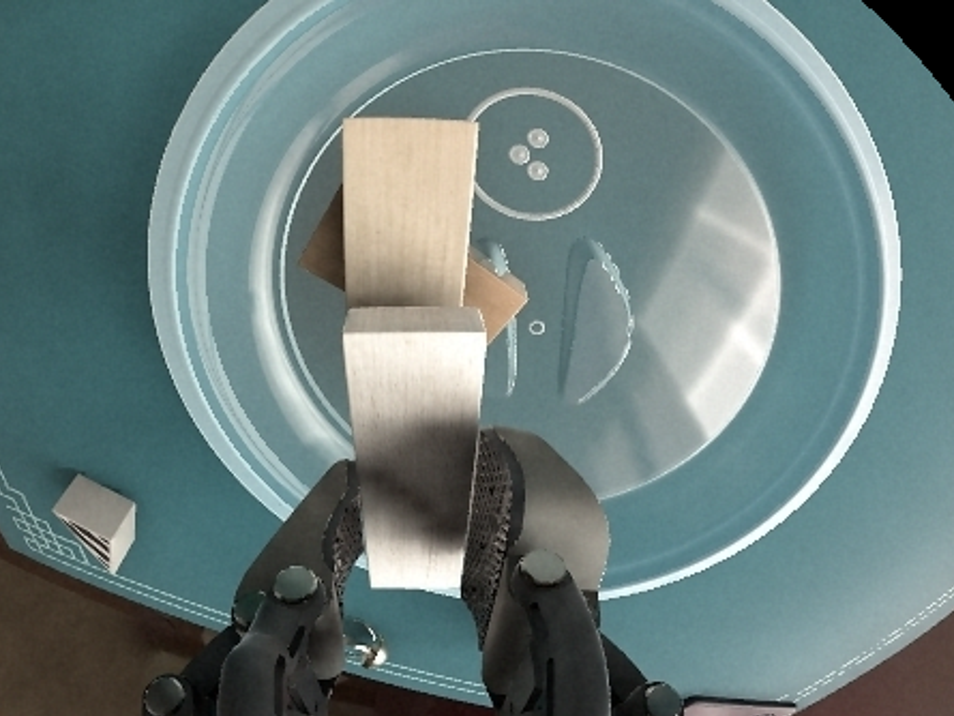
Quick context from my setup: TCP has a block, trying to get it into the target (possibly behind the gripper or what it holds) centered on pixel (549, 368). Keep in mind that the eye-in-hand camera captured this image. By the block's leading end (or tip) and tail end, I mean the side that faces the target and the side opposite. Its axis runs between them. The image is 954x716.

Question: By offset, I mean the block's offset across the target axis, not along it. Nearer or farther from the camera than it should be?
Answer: farther
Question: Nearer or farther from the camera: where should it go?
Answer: nearer
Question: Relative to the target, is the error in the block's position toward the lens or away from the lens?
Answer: Away from the lens
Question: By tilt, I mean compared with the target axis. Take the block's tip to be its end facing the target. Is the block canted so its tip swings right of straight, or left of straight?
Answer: Left
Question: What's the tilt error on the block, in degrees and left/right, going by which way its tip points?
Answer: 7° left
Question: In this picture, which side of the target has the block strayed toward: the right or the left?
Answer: It has strayed toward the left.
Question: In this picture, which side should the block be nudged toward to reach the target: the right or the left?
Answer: It should be nudged toward the right.
